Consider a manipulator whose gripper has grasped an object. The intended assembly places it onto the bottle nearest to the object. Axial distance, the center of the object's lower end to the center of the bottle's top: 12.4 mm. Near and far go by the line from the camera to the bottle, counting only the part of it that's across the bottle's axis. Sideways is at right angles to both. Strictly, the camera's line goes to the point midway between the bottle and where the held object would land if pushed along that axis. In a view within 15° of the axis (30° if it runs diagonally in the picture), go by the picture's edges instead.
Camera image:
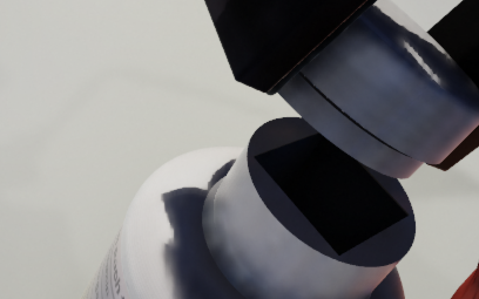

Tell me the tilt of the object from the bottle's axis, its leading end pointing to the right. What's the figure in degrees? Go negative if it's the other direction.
-7

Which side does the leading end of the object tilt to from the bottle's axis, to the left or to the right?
left

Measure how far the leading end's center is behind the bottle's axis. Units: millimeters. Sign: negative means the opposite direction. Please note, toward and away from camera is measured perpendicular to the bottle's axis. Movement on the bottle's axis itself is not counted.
2.0

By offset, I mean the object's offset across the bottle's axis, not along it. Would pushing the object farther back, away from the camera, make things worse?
Yes

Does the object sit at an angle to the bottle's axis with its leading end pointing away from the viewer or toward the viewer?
toward

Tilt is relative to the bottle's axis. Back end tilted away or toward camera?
away
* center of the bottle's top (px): (333, 186)
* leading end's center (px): (328, 95)
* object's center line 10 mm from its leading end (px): (370, 50)
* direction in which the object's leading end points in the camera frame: [-0.63, 0.72, 0.30]
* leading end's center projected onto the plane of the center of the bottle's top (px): (292, 147)
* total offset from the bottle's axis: 9.6 mm
